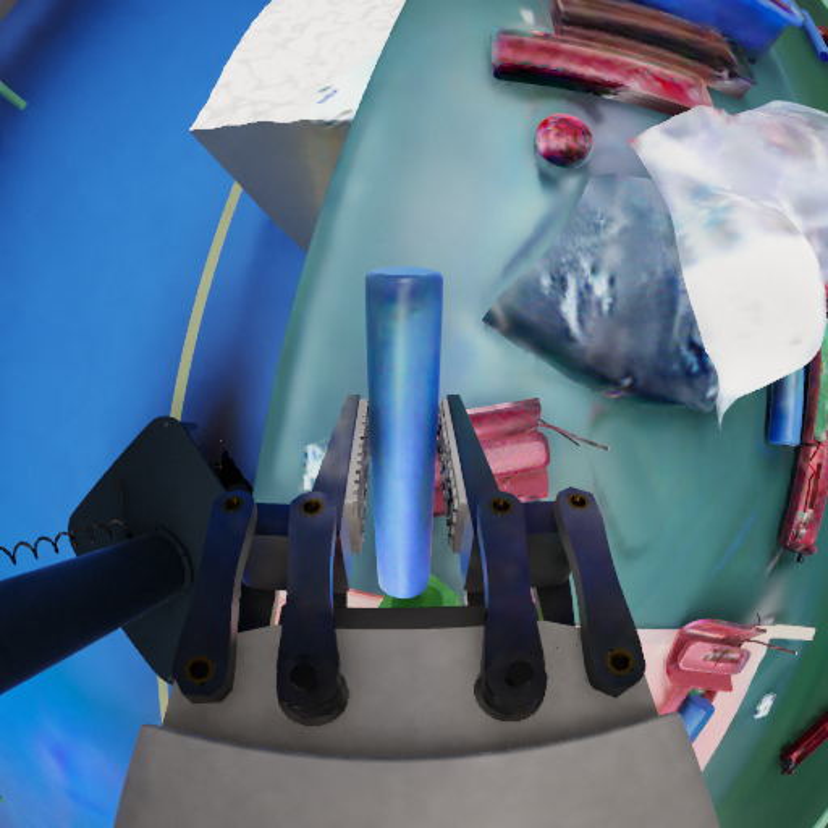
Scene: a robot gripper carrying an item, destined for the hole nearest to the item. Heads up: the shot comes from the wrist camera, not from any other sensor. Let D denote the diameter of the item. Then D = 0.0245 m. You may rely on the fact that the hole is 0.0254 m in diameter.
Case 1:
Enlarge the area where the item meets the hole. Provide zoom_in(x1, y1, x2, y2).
zoom_in(280, 390, 530, 640)
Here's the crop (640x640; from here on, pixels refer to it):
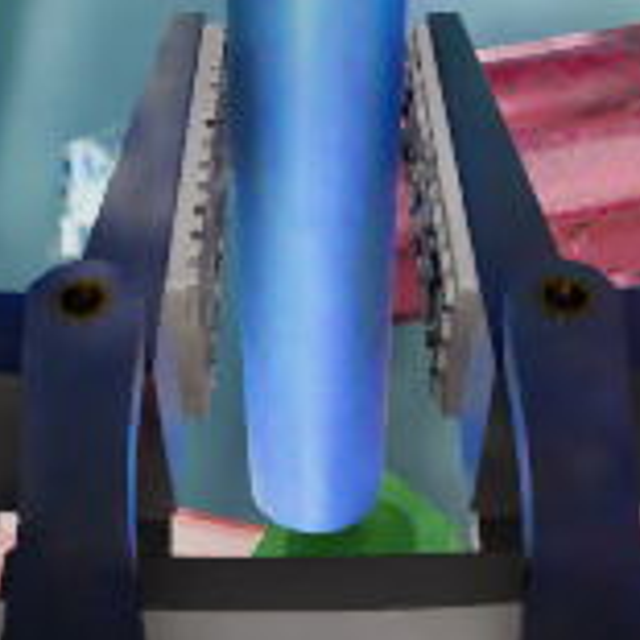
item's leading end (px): [316, 488]
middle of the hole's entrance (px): [350, 547]
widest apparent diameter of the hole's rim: 137 px
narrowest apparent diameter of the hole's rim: 106 px
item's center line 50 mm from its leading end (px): [316, 291]
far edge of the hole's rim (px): [336, 498]
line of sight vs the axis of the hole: 36.8 degrees
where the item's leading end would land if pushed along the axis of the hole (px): [322, 507]
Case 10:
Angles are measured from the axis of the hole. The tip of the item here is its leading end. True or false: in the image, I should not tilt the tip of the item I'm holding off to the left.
True
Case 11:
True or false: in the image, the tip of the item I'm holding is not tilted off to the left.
False
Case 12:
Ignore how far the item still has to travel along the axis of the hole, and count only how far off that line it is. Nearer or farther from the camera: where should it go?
nearer
